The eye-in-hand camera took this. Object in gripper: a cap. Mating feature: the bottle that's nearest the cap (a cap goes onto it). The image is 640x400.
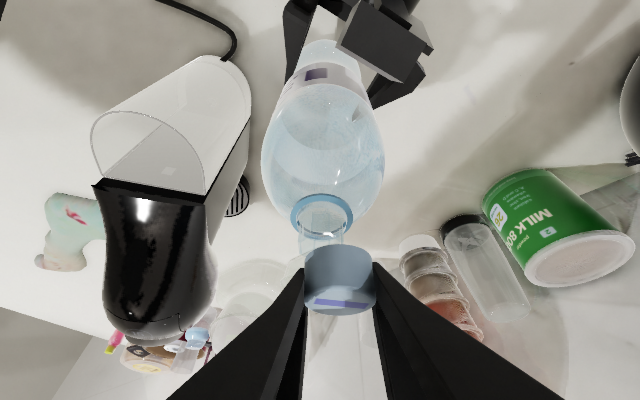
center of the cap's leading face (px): [338, 262]
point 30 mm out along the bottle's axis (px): [319, 310]
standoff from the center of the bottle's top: 11.1 mm
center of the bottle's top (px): [321, 248]
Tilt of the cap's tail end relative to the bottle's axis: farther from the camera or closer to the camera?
farther
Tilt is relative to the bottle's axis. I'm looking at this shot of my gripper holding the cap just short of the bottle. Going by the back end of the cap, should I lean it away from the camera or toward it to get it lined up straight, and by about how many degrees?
Toward the camera, 6°
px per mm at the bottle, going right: 2.1
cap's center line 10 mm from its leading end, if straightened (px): [338, 284]
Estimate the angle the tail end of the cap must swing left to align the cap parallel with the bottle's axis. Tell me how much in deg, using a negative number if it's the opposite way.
0
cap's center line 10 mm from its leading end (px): [339, 285]
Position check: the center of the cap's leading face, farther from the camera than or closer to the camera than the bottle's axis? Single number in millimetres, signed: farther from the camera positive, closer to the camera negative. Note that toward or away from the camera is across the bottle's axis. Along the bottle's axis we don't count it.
-3.9
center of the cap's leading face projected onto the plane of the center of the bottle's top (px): [337, 242]
